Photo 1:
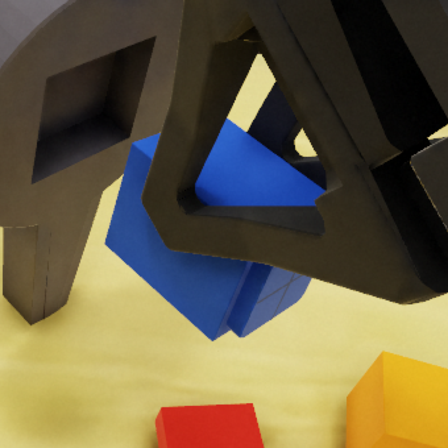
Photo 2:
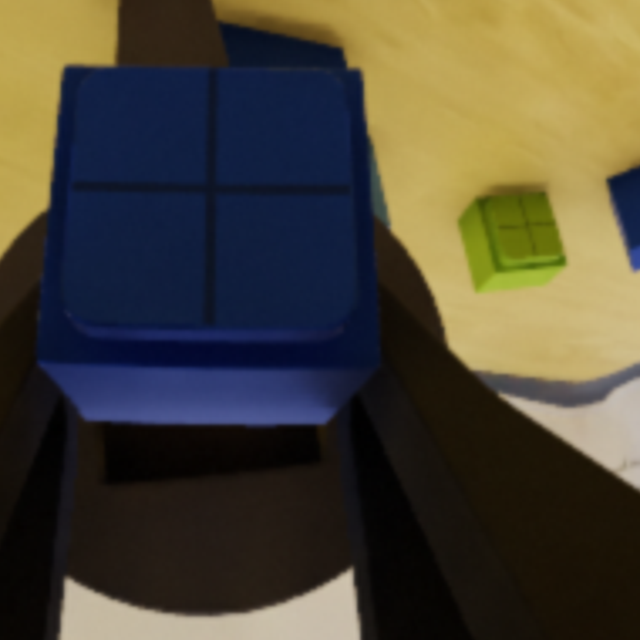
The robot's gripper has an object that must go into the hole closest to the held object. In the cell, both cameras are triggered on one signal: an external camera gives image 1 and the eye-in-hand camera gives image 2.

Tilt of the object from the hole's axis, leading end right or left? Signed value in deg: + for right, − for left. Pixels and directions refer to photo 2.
-1
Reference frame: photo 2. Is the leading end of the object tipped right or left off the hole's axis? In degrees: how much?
1° left
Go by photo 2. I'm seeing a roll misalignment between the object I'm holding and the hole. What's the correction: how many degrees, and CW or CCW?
7° CCW
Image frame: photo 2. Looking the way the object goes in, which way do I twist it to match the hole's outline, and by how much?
Counterclockwise, 7°
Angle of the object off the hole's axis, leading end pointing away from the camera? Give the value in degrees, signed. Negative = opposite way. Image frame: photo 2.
5
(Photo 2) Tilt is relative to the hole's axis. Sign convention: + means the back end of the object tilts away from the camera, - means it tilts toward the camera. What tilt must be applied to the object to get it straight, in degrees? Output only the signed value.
+5
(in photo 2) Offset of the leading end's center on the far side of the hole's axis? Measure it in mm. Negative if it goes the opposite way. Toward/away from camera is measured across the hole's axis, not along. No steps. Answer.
-0.1
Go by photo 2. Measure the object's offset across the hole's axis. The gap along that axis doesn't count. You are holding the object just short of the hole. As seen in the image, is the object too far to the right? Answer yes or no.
Yes
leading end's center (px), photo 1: (162, 177)
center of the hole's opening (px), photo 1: (93, 110)
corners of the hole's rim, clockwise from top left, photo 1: (46, 77), (156, 35), (129, 137), (30, 185)
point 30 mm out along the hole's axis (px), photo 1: (170, 180)
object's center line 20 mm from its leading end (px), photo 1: (218, 223)
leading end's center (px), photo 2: (208, 309)
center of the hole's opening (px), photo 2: (203, 366)
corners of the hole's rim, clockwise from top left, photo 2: (86, 275), (298, 253), (331, 460), (97, 485)
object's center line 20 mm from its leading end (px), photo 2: (209, 265)
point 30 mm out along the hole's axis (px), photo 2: (198, 305)
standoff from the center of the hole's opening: 28.2 mm
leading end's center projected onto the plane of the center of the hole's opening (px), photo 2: (211, 366)
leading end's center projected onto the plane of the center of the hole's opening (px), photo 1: (89, 112)
